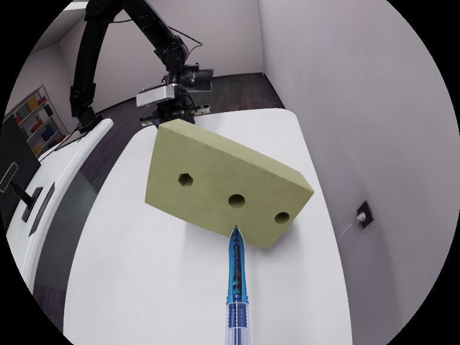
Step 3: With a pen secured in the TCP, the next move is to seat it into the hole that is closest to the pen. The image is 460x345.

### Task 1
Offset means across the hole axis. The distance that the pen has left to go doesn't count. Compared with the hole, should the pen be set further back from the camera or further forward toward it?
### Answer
Further forward
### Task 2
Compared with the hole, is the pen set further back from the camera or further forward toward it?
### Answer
Further back
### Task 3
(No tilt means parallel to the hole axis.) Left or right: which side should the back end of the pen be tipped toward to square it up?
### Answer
Left
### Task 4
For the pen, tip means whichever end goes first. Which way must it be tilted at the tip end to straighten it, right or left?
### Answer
right
